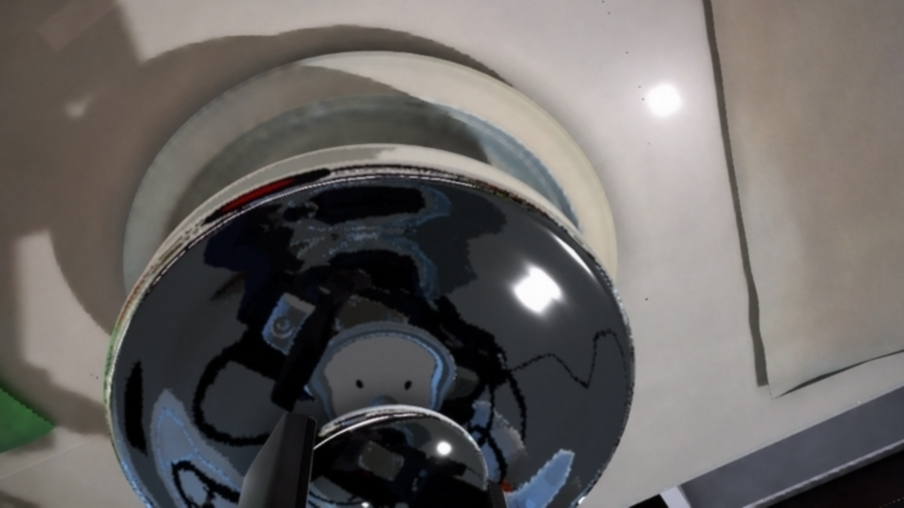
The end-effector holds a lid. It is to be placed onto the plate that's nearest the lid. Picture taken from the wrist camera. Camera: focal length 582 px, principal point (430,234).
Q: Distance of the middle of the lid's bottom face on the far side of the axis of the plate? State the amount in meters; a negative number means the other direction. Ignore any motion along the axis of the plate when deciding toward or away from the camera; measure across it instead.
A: +0.0024

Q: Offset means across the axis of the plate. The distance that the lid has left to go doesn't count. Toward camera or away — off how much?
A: 2.4 mm away from the camera.

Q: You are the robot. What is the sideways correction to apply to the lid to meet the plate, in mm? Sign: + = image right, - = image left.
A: -1.2 mm

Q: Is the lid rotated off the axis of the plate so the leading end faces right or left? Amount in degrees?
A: left, 2°

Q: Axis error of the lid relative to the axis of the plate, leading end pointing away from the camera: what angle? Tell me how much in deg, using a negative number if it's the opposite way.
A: +6

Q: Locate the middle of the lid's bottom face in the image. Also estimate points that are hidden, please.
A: (381,380)

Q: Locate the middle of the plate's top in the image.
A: (377,307)

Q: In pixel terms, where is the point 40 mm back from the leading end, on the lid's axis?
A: (388,498)

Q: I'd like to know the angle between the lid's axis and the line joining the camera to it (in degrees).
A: 37°

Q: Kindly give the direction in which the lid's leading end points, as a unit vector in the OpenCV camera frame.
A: [-0.11, -0.38, 0.92]

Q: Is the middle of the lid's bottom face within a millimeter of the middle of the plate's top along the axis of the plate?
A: no

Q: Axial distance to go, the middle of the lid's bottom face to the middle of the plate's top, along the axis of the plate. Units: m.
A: 0.0302 m

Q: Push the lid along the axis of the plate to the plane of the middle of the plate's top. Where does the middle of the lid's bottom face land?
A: (381,313)

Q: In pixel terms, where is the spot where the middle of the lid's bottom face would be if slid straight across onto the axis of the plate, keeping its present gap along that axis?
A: (376,373)
